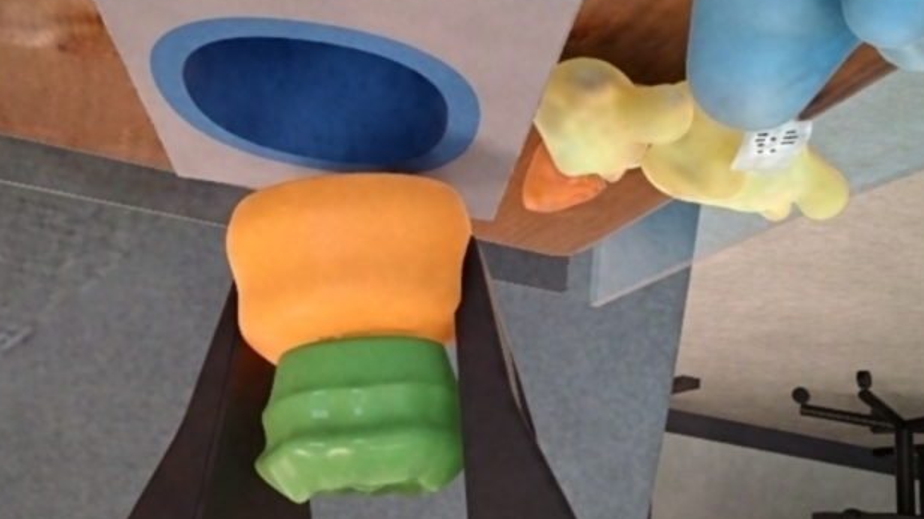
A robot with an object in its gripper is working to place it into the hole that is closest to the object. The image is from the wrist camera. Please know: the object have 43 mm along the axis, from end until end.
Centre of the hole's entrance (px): (317, 107)
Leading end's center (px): (348, 213)
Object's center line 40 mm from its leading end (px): (364, 476)
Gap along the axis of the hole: 10.4 mm
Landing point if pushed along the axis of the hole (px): (358, 152)
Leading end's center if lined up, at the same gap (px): (305, 173)
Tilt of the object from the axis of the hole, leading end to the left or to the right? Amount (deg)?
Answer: Left, 12 degrees
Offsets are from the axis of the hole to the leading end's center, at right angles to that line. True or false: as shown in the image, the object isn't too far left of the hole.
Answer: True
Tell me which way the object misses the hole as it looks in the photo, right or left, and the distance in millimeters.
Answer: Right, 7.4 millimeters
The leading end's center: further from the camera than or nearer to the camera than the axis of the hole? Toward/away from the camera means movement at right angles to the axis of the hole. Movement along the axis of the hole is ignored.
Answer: Further
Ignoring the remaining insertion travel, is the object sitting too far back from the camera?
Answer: Yes.
